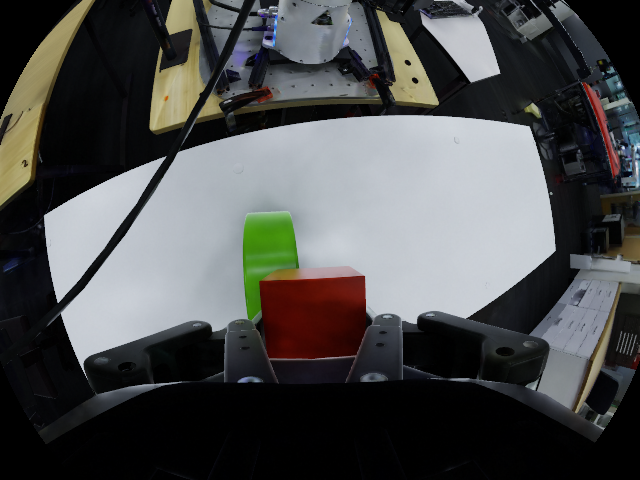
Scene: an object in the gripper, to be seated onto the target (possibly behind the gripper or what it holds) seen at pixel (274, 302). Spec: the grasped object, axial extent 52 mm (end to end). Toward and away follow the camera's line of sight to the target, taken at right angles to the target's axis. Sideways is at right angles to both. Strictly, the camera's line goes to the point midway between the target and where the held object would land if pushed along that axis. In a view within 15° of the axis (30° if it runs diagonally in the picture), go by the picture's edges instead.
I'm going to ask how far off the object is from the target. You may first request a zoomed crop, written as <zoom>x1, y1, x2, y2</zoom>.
<zoom>200, 170, 430, 400</zoom>
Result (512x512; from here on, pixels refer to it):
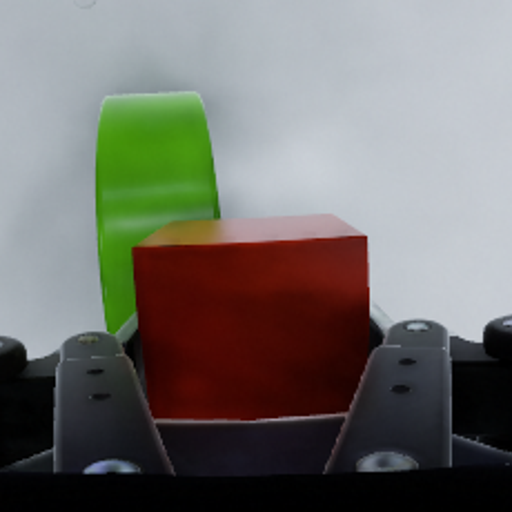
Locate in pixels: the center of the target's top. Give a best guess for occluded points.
[164, 294]
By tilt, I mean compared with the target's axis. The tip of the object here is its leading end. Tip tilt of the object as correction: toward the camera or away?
As correction, the tip should be tilted 4° toward the camera.
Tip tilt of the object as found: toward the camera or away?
As found, the tip is tilted 4° away from the camera.
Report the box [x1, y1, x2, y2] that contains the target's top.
[97, 251, 230, 335]
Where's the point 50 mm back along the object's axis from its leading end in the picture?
[254, 352]
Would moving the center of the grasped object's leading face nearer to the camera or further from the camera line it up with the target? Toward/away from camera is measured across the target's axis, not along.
Nearer
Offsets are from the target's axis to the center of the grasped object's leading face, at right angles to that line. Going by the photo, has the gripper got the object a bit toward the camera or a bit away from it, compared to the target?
A bit away from the camera, 10.0 mm.
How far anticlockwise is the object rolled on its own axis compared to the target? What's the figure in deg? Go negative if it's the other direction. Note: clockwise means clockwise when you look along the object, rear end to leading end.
-1
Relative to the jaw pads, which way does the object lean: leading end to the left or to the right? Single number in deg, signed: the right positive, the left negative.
0
